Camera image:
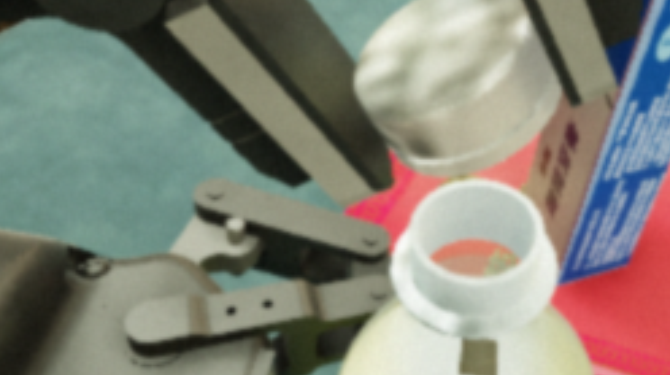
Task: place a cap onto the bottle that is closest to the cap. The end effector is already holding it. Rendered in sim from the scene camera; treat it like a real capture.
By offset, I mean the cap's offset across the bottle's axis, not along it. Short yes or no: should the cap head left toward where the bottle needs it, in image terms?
No
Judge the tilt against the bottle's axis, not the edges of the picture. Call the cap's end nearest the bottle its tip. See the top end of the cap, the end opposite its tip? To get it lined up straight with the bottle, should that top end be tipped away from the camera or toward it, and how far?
Away from the camera, 3.6 degrees.
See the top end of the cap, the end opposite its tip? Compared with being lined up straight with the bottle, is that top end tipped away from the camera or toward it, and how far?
Toward the camera, 3.6 degrees.
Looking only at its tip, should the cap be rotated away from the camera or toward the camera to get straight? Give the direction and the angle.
Toward the camera, 3.6°
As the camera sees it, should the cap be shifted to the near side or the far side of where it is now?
the far side
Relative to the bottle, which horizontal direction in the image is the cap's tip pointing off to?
Right
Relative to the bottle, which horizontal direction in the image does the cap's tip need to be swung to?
Left
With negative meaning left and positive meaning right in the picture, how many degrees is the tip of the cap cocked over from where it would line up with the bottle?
26.3°
